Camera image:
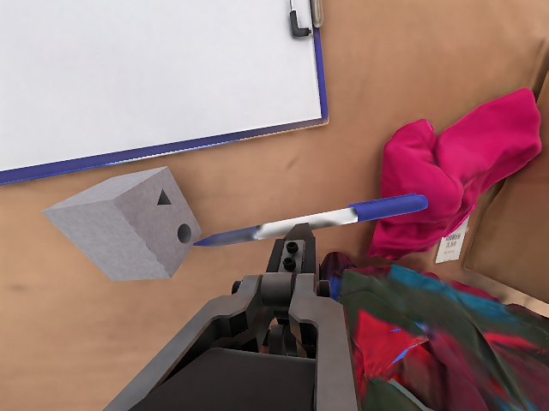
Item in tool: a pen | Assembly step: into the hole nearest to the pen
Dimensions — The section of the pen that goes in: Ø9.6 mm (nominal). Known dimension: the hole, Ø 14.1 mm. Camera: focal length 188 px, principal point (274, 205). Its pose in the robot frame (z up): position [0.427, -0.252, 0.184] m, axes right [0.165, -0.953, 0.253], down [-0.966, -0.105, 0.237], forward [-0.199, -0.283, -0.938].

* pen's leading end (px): (193, 244)
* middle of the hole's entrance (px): (184, 233)
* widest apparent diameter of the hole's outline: 20 px
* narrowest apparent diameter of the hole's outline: 14 px
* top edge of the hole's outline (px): (184, 223)
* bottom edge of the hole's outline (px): (185, 243)
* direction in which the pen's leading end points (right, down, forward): [-0.98, 0.19, 0.08]
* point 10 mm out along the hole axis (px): (196, 232)
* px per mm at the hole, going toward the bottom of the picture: 1.4
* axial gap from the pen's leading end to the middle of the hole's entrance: 5.1 mm
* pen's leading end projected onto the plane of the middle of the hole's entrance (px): (187, 245)

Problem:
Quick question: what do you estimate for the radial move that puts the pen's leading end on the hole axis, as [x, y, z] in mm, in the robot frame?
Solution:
[8.2, 2.5, -1.4]

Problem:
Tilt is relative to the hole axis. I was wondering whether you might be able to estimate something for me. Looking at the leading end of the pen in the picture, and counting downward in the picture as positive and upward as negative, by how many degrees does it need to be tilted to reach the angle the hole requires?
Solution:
-5°

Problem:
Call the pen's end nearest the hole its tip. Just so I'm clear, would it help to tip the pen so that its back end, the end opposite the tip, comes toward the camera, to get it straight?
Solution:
Yes

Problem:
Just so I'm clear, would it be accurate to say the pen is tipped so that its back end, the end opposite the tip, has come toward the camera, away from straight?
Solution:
No

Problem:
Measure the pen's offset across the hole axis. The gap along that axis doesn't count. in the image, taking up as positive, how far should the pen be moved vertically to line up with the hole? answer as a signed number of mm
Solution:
+8.4 mm

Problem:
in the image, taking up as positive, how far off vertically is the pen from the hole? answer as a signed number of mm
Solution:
-8.4 mm

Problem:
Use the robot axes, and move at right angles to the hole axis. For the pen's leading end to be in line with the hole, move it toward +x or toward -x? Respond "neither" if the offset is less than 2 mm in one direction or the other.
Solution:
+x

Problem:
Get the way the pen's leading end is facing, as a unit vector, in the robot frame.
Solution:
[-0.36, 0.89, -0.28]

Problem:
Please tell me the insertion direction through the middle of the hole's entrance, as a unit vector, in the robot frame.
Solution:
[-0.33, 0.85, -0.42]
